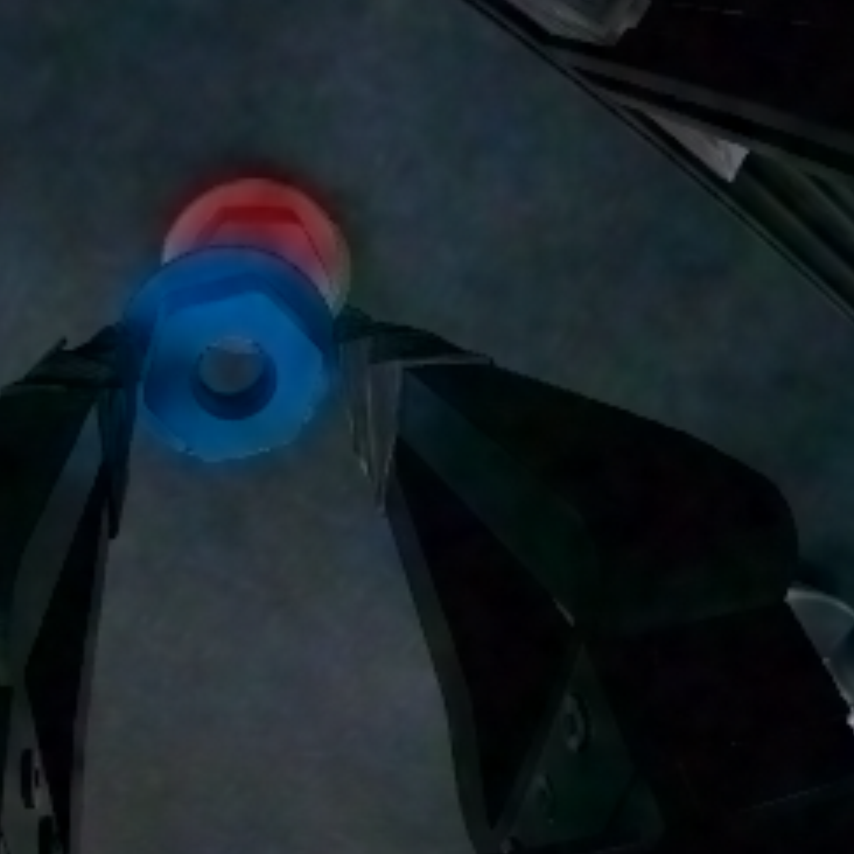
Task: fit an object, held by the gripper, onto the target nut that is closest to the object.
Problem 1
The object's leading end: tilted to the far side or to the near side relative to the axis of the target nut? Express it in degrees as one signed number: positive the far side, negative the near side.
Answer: 4
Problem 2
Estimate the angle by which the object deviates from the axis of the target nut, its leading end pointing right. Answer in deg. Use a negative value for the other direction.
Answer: -1
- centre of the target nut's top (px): (259, 286)
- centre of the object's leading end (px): (226, 352)
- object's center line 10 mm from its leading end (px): (232, 373)
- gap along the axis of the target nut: 25.8 mm
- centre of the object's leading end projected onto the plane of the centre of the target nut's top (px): (214, 297)
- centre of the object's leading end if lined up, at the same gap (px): (278, 339)
